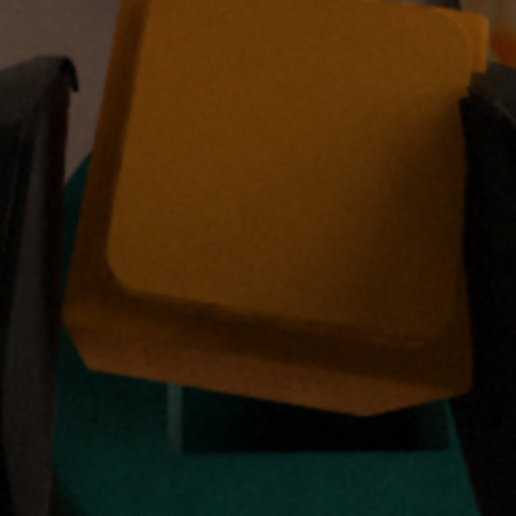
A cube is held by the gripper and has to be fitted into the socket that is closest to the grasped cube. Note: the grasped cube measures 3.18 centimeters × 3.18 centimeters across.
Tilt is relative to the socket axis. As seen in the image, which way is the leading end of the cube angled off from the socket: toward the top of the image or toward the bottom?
top
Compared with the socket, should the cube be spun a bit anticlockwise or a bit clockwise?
anticlockwise
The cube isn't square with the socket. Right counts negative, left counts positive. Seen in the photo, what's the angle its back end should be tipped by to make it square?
6°
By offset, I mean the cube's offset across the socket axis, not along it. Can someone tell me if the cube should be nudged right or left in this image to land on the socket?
It should be nudged right.
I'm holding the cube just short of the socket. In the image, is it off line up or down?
up
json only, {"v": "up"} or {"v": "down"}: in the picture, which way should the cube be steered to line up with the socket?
{"v": "down"}
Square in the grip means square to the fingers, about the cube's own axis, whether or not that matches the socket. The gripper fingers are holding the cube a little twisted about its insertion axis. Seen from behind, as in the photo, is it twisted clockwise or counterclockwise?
Clockwise
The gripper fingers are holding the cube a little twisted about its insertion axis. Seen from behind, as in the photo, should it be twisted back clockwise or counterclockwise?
Counterclockwise
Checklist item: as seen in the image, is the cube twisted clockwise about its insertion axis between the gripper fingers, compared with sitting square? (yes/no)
Yes
